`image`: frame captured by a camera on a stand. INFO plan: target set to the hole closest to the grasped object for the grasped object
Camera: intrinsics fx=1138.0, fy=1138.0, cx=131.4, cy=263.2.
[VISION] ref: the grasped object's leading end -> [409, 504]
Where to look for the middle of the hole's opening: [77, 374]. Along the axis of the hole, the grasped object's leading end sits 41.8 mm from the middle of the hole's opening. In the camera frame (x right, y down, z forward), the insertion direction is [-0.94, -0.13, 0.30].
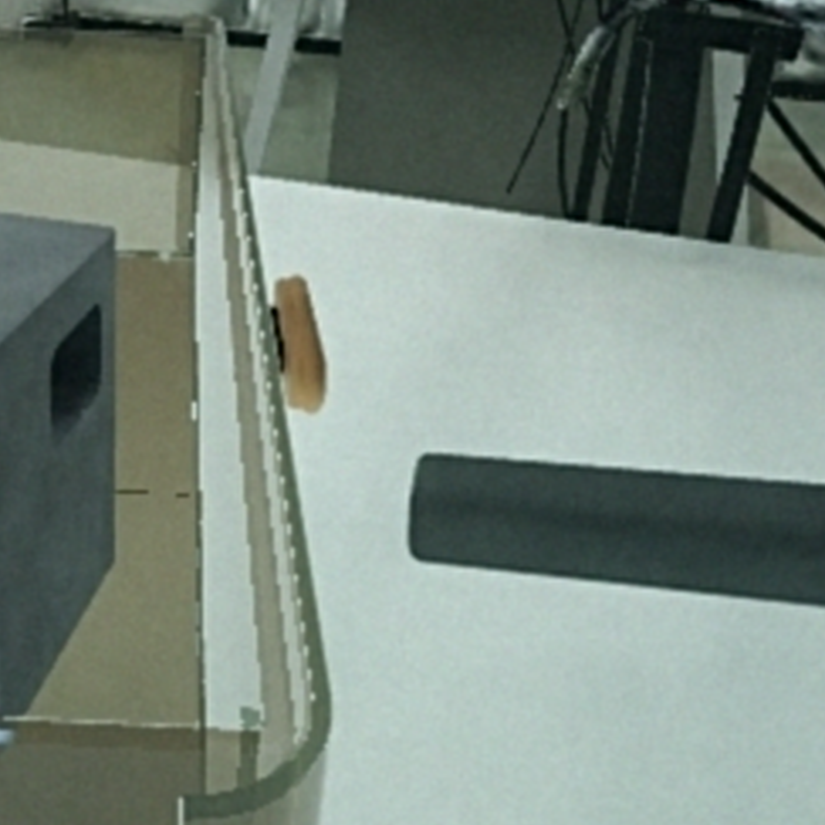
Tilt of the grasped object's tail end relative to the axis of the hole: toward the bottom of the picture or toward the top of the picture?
Up
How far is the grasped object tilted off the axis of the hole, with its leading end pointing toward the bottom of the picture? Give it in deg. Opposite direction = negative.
6
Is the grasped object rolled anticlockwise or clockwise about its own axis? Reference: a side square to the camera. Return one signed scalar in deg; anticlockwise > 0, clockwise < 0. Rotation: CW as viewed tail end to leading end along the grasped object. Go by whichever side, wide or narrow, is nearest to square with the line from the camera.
26
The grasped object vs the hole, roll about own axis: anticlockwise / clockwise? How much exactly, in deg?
7° clockwise
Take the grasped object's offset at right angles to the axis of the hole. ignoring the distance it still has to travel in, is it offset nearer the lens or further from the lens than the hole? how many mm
further from the lens, 4.7 mm
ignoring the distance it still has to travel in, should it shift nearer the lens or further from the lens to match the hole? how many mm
nearer the lens, 4.7 mm
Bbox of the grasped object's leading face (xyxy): [404, 446, 413, 566]
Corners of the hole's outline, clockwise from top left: [101, 297], [101, 390], [51, 455], [49, 354]
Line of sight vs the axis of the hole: 71°
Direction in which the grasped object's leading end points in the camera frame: [-0.96, -0.04, 0.28]
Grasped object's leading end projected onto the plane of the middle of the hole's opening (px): [77, 440]
